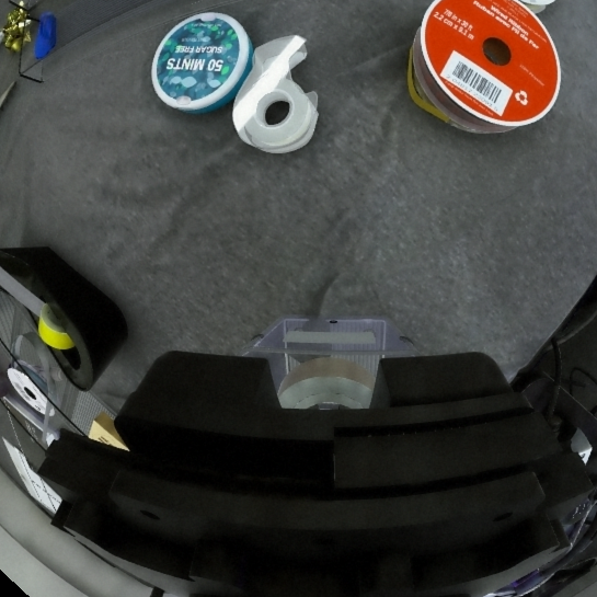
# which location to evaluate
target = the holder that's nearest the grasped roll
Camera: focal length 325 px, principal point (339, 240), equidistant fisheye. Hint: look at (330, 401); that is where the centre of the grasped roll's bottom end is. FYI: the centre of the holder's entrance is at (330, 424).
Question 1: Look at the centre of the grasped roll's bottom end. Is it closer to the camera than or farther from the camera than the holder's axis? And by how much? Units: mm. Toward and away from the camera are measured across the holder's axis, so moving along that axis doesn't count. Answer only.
Closer, 25.0 mm
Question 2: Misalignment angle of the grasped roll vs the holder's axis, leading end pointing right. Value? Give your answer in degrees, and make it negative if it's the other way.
-1
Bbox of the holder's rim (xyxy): [238, 350, 421, 474]
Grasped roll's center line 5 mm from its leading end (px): (330, 407)
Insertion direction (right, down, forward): [0.02, -0.15, 0.99]
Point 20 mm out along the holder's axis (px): (328, 448)
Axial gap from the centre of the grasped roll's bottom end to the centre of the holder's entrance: 9.8 mm
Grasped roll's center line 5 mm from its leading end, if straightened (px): (329, 407)
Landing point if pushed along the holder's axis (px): (331, 390)
